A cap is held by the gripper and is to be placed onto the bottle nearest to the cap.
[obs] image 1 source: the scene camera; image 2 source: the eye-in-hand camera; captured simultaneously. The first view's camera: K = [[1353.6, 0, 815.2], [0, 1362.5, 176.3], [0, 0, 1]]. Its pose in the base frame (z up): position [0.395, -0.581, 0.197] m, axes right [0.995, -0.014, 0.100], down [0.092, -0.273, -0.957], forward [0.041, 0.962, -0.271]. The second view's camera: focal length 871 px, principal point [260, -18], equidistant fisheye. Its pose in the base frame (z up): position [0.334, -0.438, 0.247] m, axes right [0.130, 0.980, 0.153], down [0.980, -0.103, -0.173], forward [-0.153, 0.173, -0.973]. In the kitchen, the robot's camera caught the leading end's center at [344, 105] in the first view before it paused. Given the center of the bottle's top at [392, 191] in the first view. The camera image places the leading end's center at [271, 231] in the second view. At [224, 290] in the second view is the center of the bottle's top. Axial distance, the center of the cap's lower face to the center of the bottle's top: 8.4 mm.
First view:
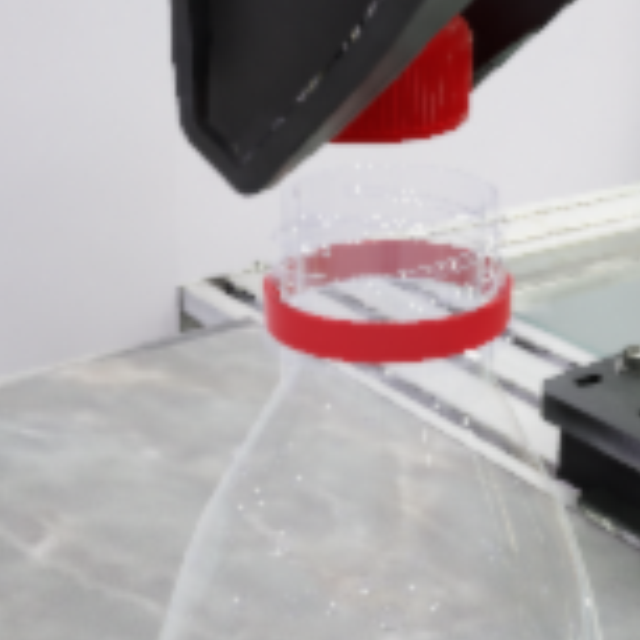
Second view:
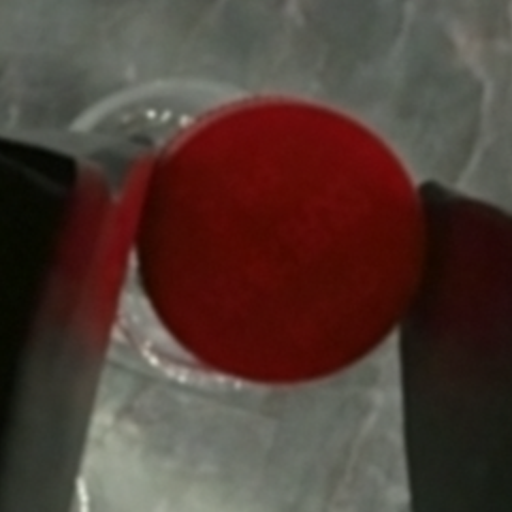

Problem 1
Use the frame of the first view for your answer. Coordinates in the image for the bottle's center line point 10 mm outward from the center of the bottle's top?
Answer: [394, 107]
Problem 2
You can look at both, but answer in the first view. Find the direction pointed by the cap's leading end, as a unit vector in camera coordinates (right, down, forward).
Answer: [-0.15, 0.94, 0.31]
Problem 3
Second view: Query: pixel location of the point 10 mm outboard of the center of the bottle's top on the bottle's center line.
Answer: [235, 306]
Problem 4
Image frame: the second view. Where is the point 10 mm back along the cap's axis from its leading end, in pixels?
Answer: [285, 248]
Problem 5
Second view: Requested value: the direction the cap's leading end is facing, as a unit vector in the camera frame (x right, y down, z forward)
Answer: [-0.11, 0.12, 0.99]
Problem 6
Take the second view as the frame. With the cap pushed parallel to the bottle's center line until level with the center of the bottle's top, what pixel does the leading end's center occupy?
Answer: [259, 223]
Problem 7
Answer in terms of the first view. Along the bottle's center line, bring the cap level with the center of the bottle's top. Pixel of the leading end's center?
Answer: [344, 173]
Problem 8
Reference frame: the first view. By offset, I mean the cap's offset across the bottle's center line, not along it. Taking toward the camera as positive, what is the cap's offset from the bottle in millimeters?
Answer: -7 mm
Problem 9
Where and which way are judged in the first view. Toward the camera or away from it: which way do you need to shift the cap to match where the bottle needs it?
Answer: Toward
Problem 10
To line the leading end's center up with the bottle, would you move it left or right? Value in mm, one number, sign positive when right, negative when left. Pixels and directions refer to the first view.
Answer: 5
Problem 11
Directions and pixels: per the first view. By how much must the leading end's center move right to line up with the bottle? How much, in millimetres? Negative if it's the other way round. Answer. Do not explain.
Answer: 5
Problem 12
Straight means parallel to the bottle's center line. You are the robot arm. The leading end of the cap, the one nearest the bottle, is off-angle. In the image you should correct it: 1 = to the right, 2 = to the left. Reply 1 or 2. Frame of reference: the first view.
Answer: 1
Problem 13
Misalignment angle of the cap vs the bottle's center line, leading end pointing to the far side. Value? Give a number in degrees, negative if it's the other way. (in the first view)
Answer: 3
